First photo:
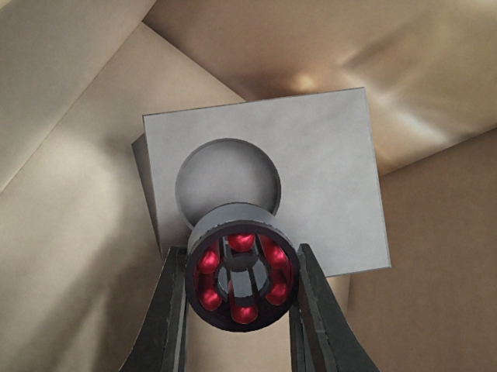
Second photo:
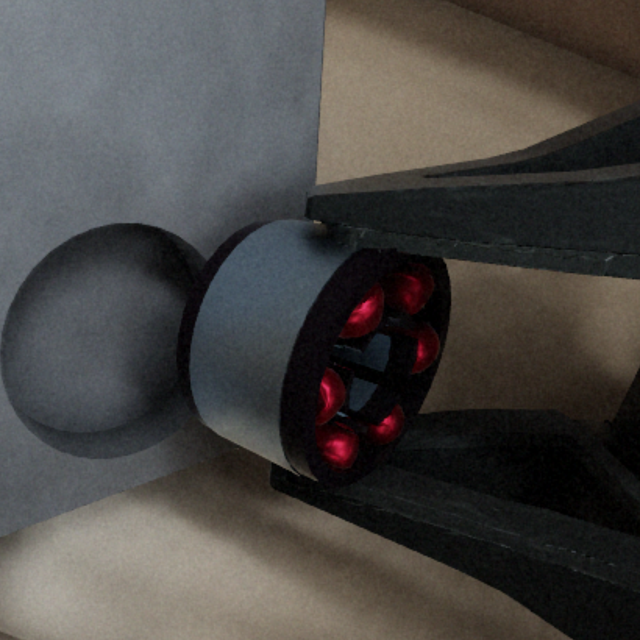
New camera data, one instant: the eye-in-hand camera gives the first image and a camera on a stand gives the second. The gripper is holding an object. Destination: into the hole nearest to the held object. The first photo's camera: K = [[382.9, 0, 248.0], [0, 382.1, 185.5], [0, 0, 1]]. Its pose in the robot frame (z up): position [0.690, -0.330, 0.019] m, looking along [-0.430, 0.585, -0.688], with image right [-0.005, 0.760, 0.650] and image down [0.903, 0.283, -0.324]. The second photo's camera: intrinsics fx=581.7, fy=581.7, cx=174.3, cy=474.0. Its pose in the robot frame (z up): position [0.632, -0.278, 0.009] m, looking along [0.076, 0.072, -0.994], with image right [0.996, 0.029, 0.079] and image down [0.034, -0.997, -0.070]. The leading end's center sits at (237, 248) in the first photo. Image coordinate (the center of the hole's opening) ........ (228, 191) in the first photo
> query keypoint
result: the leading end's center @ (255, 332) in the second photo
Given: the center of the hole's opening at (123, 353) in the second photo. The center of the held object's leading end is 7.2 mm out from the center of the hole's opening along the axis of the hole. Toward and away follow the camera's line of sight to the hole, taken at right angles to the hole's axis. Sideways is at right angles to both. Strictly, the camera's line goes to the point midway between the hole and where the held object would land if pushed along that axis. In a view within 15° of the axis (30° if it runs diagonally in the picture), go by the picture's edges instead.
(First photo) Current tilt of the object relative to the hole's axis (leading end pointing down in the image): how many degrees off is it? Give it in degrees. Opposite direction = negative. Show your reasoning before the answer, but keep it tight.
Leading end at (237, 248)
20 mm back along its center line: (242, 274)
If it were straight, that would be at (239, 258)
The difference has a component of 16.0 px down in the image
At about 3.29 px/mm, that's 16.0 / 3.29 = 4.9 mm
Its rear end leans asin(4.9 / 20) = 14° that way, so its leading end points up in the image
So: -14
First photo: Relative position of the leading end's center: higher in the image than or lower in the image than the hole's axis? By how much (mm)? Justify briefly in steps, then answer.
Leading end at (237, 248), hole at (228, 191)
Gap along the axis ≈ 7.2 mm
Pushed straight in, it lands at (237, 246)
Its miss has a component of 55.1 px down in the image
Scale that way ≈ 2.67 px/mm
Offset = 55.1 / 2.67 = 20.6 mm
So: lower, 20.6 mm
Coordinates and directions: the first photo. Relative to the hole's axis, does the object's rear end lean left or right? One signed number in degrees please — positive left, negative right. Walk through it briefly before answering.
Leading end at (237, 248)
20 mm back along its center line: (242, 274)
If it were straight, that would be at (239, 258)
The difference has a component of 2.9 px right
At about 3.28 px/mm, that's 2.9 / 3.28 = 0.9 mm
Its rear end leans asin(0.9 / 20) = 3° that way, so its leading end points left
So: -3
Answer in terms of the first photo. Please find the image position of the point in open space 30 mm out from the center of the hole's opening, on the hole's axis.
(228, 190)
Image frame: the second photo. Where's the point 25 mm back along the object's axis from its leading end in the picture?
(389, 377)
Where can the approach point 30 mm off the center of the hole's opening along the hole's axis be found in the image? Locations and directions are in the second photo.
(215, 437)
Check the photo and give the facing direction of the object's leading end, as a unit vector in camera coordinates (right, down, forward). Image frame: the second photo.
[-0.66, -0.40, 0.64]
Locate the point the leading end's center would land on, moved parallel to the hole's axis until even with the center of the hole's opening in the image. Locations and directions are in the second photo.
(232, 319)
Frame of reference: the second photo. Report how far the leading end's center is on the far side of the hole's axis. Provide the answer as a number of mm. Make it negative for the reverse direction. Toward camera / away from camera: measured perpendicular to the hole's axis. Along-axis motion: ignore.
14.4
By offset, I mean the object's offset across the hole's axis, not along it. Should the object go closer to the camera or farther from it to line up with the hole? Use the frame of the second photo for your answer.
Closer
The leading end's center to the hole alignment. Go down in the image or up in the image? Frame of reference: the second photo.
down
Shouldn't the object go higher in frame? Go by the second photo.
No
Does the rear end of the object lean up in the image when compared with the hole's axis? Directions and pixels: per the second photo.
yes
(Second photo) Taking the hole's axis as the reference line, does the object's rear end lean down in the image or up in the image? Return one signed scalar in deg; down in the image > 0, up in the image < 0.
-11
